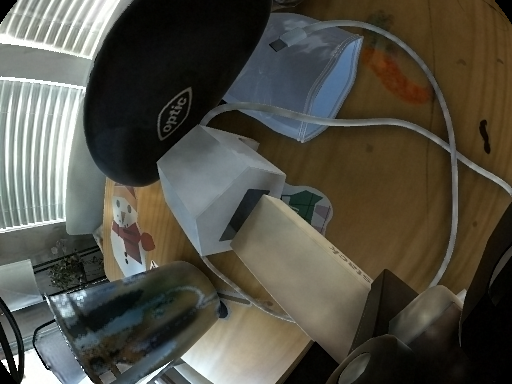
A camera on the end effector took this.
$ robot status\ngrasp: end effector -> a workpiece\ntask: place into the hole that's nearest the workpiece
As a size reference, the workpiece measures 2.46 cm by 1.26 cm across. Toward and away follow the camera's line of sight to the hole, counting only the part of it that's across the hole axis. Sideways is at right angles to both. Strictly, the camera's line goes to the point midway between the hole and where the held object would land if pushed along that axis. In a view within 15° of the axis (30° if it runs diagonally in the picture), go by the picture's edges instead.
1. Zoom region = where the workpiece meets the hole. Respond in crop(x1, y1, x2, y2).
crop(180, 124, 440, 384)
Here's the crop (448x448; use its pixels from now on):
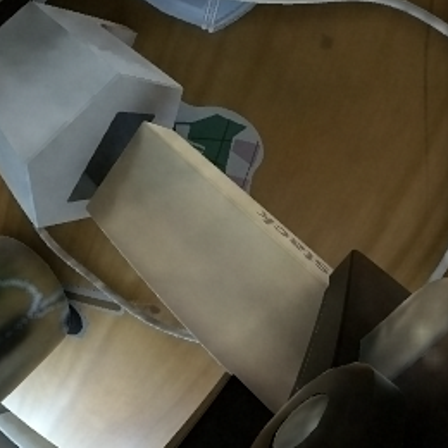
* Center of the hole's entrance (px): (110, 159)
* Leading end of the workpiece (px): (129, 168)
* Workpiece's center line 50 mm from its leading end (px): (294, 333)
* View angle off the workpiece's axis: 59 degrees
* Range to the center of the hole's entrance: 8.5 cm
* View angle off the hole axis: 61 degrees
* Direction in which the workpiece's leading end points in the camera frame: [-0.60, -0.54, 0.59]
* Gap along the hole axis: 4.9 mm
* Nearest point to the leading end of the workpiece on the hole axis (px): (123, 172)
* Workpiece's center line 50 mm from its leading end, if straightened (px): (294, 329)
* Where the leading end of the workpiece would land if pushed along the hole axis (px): (116, 155)
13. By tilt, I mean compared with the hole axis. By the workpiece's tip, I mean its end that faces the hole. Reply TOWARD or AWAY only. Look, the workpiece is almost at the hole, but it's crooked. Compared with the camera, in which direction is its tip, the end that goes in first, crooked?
AWAY
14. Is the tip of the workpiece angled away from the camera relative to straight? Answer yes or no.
yes
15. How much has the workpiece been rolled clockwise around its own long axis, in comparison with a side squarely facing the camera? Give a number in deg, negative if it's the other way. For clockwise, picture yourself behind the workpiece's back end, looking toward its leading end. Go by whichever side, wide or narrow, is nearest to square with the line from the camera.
-22
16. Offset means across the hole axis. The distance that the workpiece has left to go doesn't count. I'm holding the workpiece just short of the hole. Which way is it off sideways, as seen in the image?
Right.
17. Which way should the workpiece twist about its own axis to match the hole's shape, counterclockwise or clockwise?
Counterclockwise
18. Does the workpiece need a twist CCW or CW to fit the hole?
It needs a 7° twist CCW.
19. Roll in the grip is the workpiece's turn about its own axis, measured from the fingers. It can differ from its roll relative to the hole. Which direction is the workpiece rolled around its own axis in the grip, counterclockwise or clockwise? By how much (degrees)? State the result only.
Clockwise, 8 degrees
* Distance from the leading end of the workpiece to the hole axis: 1.5 mm
